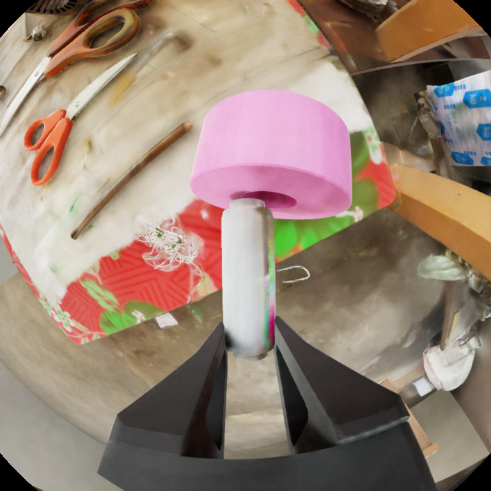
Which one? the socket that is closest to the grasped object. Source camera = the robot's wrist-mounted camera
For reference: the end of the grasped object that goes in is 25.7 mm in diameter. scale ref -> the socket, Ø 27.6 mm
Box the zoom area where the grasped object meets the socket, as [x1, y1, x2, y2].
[170, 70, 440, 340]
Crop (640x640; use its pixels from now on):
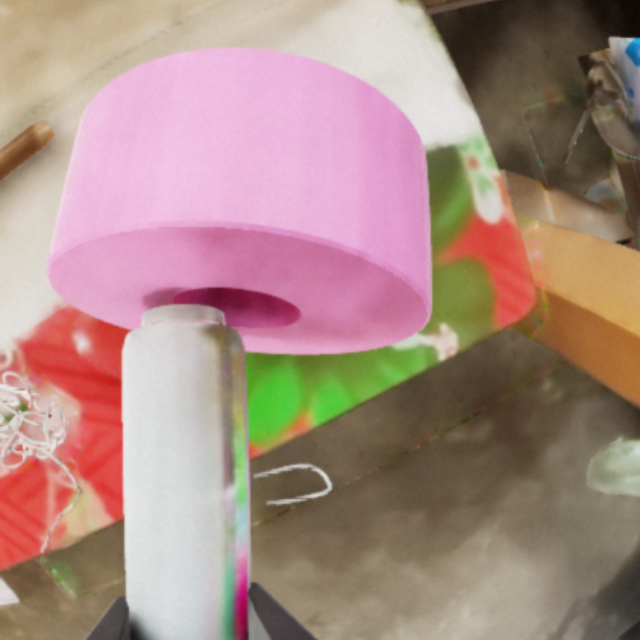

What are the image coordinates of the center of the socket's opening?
(236, 309)

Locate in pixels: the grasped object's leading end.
(183, 316)

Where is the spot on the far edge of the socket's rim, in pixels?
(231, 326)

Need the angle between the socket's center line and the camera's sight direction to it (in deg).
73 degrees

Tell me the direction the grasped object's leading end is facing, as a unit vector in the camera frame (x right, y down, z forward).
[-0.02, -1.00, 0.10]

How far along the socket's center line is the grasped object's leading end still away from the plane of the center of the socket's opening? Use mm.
2.8 mm

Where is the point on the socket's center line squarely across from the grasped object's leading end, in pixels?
(235, 322)

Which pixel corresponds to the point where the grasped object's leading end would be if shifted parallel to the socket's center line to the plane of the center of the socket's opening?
(184, 304)

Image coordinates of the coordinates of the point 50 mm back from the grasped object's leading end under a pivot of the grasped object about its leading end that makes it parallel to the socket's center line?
(152, 552)

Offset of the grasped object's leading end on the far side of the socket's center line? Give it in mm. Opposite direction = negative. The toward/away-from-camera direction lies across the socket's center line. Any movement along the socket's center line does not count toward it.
0.6

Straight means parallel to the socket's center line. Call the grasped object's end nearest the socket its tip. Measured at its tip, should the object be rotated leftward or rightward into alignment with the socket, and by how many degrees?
Rightward, 8°

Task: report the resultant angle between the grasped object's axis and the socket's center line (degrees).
8 degrees

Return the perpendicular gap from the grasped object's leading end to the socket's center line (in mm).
11.1 mm
